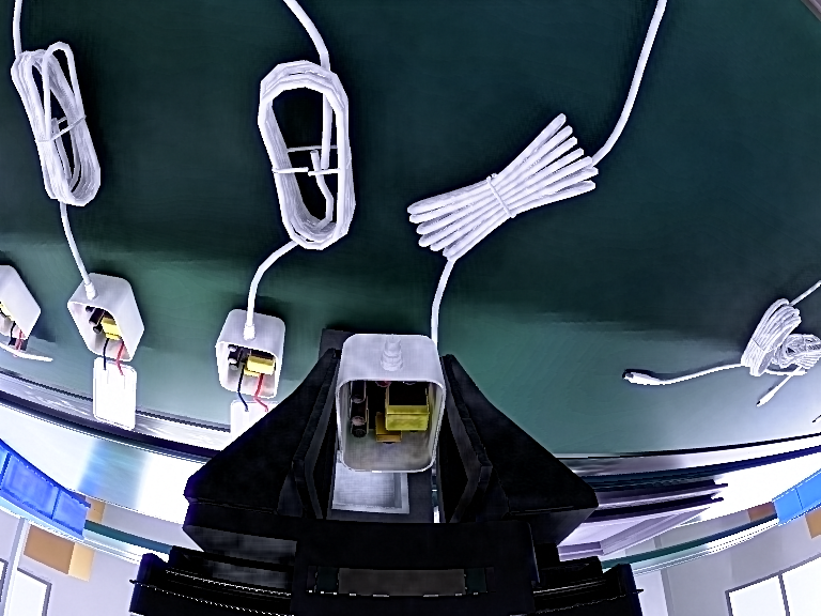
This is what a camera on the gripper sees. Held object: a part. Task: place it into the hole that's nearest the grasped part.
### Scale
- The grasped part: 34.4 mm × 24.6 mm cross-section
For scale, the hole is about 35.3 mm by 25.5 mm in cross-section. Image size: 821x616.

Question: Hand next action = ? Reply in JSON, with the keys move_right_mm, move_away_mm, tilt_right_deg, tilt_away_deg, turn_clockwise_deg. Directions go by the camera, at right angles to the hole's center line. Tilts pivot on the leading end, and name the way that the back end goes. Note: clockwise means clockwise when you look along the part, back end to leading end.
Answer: {"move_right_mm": -4.2, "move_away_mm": -6.5, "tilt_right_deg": 12, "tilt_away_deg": -11, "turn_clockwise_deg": 0}
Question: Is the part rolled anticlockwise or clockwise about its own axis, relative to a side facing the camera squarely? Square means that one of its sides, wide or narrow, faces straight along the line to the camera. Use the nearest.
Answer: anticlockwise
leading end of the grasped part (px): (386, 448)
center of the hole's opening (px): (362, 479)
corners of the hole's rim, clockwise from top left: (324, 449), (400, 456), (401, 508), (320, 502)
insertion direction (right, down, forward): [-0.22, 0.67, 0.70]
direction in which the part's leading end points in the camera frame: [-0.07, 0.84, 0.53]
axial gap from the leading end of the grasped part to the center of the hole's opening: 25.9 mm
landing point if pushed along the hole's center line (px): (376, 470)
